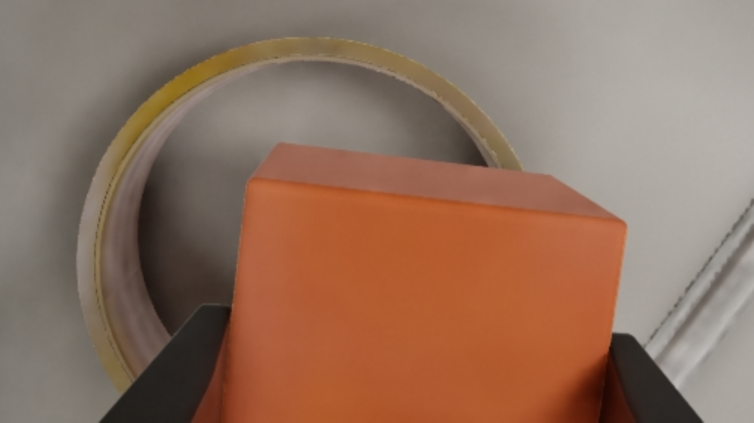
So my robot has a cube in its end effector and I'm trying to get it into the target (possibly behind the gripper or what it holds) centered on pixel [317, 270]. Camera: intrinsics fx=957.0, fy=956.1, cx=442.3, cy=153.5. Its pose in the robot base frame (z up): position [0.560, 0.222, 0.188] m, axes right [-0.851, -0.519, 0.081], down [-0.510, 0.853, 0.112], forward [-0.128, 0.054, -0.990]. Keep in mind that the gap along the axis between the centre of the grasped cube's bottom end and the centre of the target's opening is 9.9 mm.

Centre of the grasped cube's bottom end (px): x=398, y=300
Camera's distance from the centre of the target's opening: 18.4 cm
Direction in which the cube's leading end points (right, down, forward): [-0.10, -0.11, 0.99]
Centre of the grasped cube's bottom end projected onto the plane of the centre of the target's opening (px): x=396, y=286
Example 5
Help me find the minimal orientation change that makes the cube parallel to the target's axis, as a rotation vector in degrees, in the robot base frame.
[-1, 1, 0]
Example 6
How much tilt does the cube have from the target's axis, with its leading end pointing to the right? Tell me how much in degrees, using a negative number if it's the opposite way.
-1
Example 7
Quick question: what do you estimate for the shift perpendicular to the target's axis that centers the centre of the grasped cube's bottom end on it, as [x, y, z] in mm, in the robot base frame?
[14.6, 4.8, 0.0]
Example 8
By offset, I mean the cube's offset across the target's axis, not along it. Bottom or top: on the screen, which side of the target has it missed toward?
bottom
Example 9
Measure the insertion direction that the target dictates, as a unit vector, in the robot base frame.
[0.00, 0.00, -1.00]
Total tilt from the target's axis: 1°
